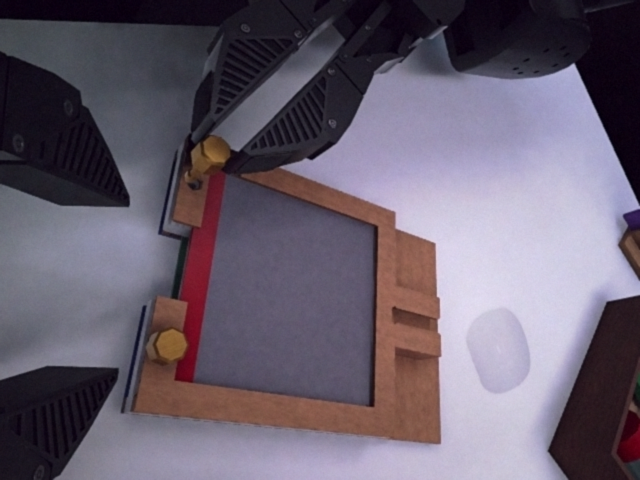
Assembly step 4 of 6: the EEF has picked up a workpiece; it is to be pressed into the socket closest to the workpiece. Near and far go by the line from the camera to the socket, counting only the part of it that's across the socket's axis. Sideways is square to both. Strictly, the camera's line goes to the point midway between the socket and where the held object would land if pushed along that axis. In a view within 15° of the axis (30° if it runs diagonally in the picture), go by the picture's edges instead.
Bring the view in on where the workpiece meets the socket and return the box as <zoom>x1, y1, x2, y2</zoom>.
<zoom>120, 120, 220, 220</zoom>
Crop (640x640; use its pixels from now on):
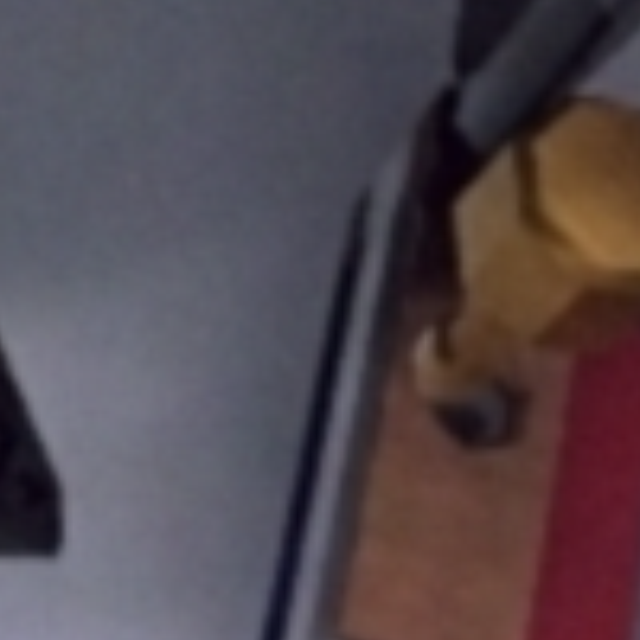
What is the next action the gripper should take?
Shift the workpiece 3.2 mm to the right and 5.7 mm further from the camera. Then guide it straight in.
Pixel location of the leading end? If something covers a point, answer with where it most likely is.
(433, 385)
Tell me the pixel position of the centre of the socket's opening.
(476, 398)
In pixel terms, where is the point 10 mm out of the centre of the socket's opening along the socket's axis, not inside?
(520, 350)
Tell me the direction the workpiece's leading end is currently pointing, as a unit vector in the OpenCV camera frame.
[-0.57, 0.29, 0.77]
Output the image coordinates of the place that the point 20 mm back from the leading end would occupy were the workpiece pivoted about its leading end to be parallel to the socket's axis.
(525, 281)
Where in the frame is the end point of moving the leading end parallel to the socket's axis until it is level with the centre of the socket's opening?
(405, 416)
